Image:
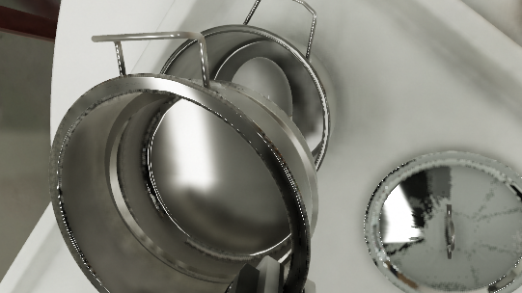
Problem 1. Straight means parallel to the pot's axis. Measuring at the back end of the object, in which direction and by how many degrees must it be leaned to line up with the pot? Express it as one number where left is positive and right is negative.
-5°
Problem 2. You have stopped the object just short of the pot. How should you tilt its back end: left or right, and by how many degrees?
Right, 5°
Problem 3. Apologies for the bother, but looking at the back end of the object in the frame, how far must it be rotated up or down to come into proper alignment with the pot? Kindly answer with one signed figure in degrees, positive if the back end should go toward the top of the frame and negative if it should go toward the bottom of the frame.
+6°
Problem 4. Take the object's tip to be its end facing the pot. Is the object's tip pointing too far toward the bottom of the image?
No
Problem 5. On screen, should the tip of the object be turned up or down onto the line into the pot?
down
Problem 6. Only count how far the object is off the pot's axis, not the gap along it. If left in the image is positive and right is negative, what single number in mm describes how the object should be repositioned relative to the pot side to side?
+8.4 mm
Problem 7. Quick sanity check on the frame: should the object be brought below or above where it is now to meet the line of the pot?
Above
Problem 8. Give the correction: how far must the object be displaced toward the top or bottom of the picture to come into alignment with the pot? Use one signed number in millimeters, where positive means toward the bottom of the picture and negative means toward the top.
-15.6 mm
